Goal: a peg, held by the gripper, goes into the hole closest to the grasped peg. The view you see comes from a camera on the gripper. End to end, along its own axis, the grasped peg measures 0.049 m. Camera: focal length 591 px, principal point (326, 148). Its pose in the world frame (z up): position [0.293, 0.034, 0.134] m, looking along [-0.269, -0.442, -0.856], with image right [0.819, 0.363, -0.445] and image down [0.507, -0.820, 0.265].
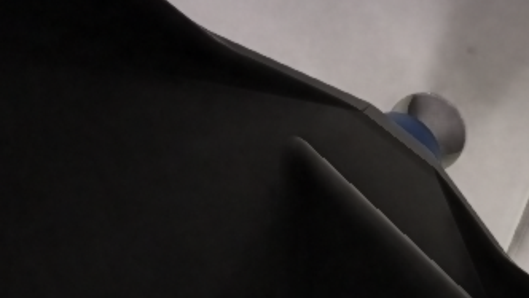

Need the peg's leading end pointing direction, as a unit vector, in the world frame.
[-0.06, -0.13, -0.99]
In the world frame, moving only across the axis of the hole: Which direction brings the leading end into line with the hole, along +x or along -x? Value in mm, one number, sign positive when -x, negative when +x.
+1.4
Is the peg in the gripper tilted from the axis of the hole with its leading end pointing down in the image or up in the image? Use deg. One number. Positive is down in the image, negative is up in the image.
+5
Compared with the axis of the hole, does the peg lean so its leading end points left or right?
Left
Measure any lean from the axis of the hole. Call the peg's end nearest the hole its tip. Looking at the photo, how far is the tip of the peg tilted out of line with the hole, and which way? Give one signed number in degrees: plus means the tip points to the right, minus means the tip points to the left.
-6°
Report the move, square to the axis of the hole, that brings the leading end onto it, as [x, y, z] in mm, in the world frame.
[-1.4, -2.9, 0.0]
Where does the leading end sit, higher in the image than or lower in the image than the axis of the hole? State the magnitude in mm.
Higher, 2.1 mm
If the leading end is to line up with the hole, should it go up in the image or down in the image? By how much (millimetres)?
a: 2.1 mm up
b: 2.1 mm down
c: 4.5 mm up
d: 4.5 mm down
b
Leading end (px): (393, 159)
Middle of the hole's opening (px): (424, 133)
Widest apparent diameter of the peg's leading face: 97 px
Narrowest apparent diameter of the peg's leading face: 91 px
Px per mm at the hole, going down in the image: 4.7
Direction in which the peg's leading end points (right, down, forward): [0.35, -0.19, 0.92]
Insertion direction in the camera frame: [0.44, -0.26, 0.86]
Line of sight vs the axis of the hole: 23 degrees
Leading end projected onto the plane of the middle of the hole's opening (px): (436, 124)
